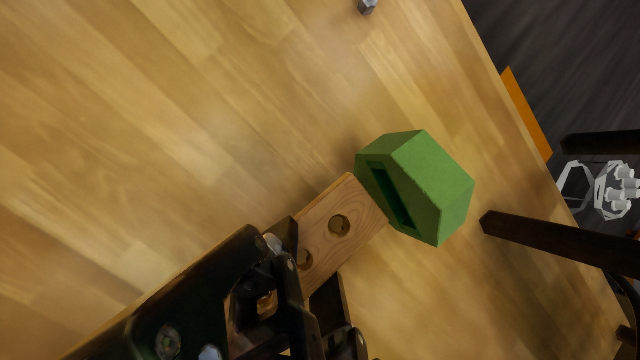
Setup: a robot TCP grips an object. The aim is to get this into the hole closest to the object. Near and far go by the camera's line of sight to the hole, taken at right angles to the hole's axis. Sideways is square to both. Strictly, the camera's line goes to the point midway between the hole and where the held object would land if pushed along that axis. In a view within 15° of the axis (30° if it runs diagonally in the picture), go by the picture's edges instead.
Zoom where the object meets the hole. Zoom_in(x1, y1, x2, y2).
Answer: zoom_in(230, 80, 450, 300)
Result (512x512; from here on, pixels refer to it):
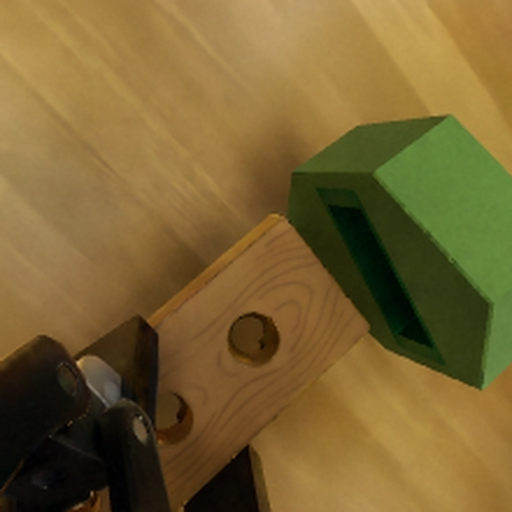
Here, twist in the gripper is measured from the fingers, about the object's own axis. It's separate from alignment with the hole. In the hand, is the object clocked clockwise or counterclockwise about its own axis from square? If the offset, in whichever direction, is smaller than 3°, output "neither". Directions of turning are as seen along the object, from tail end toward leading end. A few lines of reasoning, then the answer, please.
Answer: Across its leading end, its midline runs from x=282, y=211 to x=365, y=321
Square in the fingers, that would run from x=287, y=212 to x=359, y=318
So it's rolled about 9° counterclockwise
Final answer: Counterclockwise
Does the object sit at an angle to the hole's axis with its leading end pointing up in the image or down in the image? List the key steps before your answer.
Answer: Leading end at x=325, y=267
50 mm back along its center line: x=187, y=390
If it were straight, that would be at x=179, y=379
The difference has a component of 13.1 px down in the image
At about 3.92 px/mm, that's 13.1 / 3.92 = 3.3 mm
Its tail end leans asin(3.3 / 50) = 4° that way, so its leading end points up in the image
Final answer: Up
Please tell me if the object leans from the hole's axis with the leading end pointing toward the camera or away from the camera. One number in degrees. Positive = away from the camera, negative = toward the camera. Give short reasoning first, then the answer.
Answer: If it were straight, the object would be seen about 69° from end-on
It's seen about 75° from end-on
Its tail end leans 75 - 69 = 6° away from the camera, so its leading end points toward the camera
Final answer: -6
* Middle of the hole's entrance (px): x=380, y=276
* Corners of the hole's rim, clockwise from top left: x=327, y=204, x=362, y=208, x=434, y=349, x=395, y=334
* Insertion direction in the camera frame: [0.79, -0.56, 0.25]
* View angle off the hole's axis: 65°
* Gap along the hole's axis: 11.3 mm
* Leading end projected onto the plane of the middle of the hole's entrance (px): x=355, y=244
